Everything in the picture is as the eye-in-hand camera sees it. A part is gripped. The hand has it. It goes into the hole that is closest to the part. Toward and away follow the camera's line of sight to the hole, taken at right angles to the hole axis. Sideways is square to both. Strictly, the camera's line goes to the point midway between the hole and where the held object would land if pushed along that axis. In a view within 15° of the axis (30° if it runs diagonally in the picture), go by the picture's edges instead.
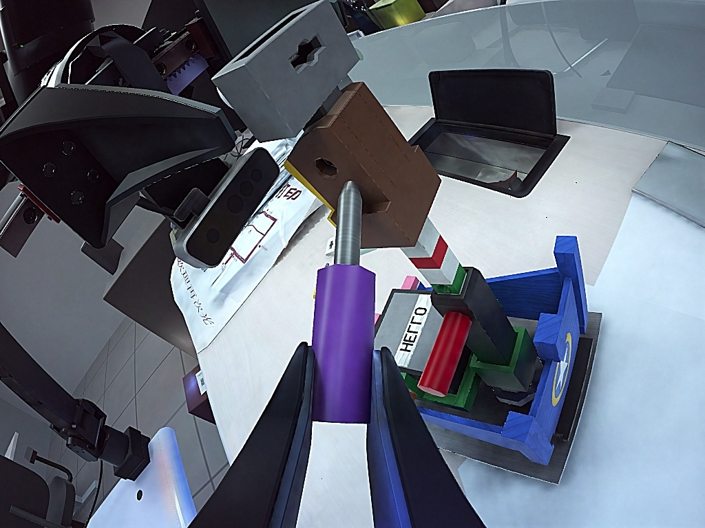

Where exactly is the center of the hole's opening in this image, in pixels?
[325, 168]

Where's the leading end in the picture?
[351, 183]

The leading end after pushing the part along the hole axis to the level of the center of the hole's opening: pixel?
[354, 178]

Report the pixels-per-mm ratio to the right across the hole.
3.2

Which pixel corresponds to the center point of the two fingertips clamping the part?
[343, 358]

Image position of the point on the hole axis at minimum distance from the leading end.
[322, 173]

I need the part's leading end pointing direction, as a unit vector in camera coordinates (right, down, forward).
[0.04, -0.91, 0.41]

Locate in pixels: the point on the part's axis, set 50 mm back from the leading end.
[342, 350]

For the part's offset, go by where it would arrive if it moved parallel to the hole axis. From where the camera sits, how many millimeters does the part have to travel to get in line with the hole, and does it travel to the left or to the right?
9.3 mm, to the left

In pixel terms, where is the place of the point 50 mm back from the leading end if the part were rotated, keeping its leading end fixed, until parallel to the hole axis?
[269, 330]

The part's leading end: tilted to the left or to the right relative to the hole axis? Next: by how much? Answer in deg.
Left, 20.9°

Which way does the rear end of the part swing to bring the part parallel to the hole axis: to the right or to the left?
Left

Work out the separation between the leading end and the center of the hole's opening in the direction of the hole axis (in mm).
2.2 mm

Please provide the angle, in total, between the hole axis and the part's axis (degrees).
21.8°
